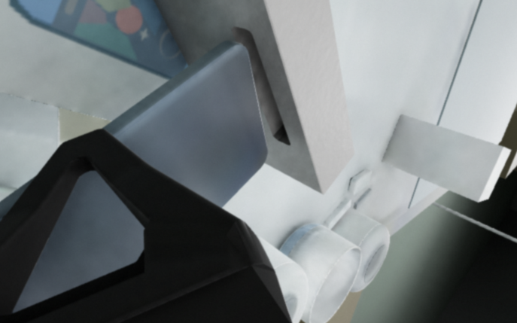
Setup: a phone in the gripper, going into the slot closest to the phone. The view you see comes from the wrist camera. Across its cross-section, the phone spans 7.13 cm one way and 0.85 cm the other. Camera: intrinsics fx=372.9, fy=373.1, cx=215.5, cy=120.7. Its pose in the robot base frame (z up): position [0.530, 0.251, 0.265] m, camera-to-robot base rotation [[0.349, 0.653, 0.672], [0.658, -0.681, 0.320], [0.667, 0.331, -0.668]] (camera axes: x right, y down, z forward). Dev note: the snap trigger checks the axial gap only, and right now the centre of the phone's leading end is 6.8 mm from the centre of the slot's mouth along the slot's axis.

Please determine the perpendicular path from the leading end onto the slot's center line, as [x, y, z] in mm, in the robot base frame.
[0.1, 0.0, 0.5]
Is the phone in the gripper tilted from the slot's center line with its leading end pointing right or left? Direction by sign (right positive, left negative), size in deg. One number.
5
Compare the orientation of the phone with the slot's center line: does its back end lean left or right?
Left
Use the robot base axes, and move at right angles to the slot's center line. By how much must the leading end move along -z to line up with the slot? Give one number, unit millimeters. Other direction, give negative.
-0.5
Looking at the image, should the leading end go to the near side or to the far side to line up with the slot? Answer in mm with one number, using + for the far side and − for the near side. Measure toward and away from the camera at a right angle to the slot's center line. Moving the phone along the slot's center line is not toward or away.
-0.3
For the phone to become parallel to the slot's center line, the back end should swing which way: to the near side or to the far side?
Far side
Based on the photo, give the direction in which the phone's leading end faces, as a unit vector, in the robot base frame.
[0.16, 0.99, -0.04]
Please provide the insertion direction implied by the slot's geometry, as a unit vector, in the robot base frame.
[0.00, 1.00, 0.00]
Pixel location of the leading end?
[254, 102]
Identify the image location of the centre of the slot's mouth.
[264, 93]
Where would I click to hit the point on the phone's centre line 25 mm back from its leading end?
[217, 134]
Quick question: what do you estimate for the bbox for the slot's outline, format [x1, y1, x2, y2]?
[229, 25, 291, 146]
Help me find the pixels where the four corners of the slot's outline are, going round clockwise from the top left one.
[229, 25], [250, 30], [291, 146], [273, 138]
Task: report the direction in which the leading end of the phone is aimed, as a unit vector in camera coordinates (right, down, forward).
[0.68, -0.58, 0.45]
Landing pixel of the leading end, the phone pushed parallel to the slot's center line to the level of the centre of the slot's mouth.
[263, 93]
